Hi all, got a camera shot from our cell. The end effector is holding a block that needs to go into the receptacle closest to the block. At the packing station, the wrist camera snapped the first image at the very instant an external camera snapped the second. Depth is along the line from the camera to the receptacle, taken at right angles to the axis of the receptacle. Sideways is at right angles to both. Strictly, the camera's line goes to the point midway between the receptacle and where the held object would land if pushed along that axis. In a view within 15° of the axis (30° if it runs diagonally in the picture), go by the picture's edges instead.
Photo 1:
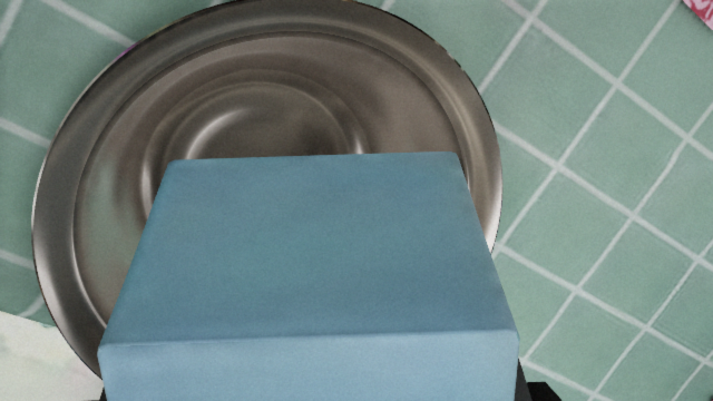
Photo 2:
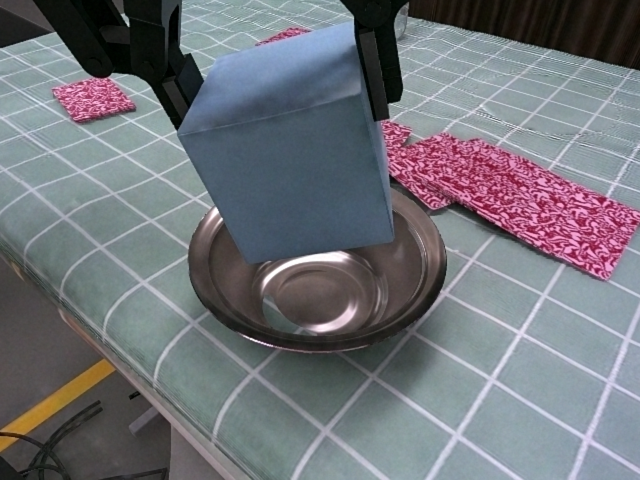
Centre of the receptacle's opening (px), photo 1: (287, 236)

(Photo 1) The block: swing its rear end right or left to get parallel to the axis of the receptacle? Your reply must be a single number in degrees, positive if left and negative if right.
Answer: -15

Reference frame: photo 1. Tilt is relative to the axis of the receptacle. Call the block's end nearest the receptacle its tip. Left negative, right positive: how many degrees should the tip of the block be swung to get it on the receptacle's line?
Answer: -15°
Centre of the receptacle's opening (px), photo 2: (317, 243)

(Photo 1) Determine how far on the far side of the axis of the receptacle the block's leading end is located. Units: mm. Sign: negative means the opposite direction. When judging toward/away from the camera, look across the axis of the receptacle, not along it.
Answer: -0.1
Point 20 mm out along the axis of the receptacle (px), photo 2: (317, 214)
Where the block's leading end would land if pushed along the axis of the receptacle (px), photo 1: (293, 233)
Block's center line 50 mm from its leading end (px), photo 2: (290, 113)
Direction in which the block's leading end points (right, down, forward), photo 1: [-0.04, -0.47, 0.88]

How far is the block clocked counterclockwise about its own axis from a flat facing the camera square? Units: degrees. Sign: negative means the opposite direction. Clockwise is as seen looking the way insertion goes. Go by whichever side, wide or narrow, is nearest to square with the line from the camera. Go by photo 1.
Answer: 3
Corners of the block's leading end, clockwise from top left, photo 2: (265, 174), (386, 150), (395, 242), (244, 266)
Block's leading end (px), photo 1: (318, 279)
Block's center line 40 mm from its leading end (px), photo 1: (316, 386)
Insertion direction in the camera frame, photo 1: [-0.31, -0.42, 0.85]
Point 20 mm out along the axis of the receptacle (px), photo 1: (305, 271)
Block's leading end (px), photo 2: (321, 203)
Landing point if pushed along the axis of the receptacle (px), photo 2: (320, 242)

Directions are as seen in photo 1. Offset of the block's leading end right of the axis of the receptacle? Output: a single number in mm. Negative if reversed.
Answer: 1.9

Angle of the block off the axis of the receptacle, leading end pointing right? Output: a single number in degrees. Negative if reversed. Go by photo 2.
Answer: 16
